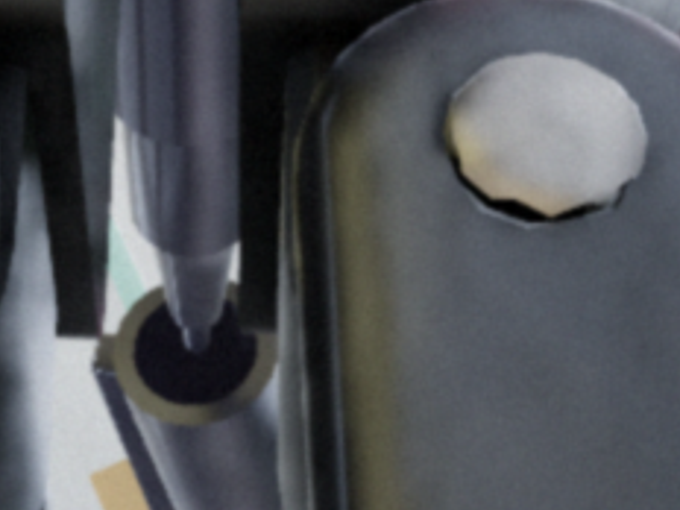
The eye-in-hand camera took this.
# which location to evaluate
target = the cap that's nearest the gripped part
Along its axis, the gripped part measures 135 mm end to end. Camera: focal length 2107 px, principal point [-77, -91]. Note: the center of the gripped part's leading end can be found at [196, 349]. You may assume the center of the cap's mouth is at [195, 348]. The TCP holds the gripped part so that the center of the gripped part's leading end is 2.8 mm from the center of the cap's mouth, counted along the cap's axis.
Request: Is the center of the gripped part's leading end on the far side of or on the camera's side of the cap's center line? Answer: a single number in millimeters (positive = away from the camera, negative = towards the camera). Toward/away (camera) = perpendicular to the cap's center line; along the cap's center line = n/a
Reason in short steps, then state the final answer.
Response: Leading end at [196, 349], cap at [195, 348]
Gap along the axis ≈ 2.8 mm
Pushed straight in, it lands at [203, 370]
Its miss has a component of 23.5 px towards the camera
Scale that way ≈ 13.76 px/mm
Offset = 23.5 / 13.76 = 1.7 mm
Answer: -1.7
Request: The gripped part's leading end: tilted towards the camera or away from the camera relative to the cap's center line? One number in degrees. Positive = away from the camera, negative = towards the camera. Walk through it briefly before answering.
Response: Leading end at [196, 349]
20 mm back along its center line: [191, 152]
If it were straight, that would be at [140, 180]
The difference has a component of 14.0 px away from the camera
At about 14.6 px/mm, that's 14.0 / 14.6 = 1.0 mm
Its back end leans asin(1.0 / 20) = 3° that way, so its leading end points towards the camera
Answer: -3
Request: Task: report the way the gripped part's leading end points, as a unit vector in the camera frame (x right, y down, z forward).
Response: [0.11, 0.71, 0.70]
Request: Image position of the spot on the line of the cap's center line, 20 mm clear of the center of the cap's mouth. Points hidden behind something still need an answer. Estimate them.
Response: [140, 184]
